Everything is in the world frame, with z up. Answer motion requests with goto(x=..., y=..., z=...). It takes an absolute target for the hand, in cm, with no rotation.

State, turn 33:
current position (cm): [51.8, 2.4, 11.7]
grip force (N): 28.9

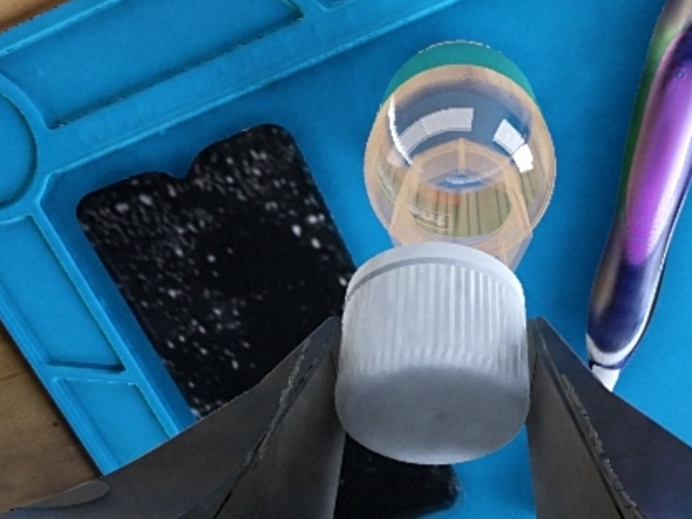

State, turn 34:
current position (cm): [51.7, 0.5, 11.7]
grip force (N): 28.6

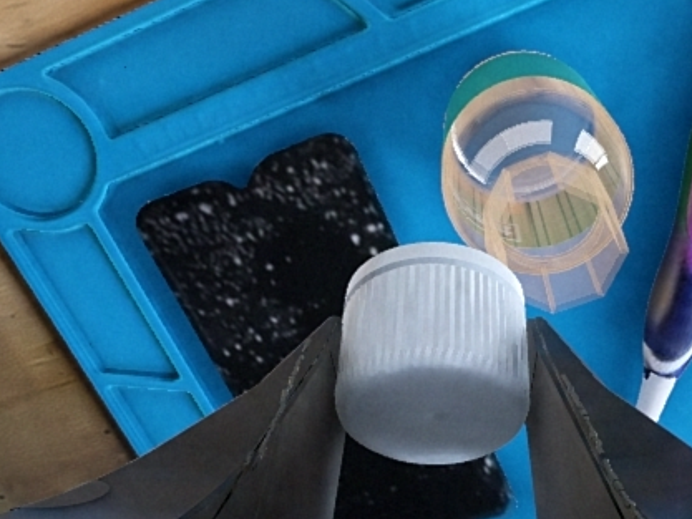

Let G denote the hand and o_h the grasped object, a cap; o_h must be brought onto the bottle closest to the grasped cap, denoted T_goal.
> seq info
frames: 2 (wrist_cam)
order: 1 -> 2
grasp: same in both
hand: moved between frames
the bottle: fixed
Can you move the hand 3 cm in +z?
goto(x=51.7, y=0.5, z=14.7)
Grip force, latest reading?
28.6 N
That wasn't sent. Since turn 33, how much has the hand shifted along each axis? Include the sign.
[-0.1, -1.9, 0.0]
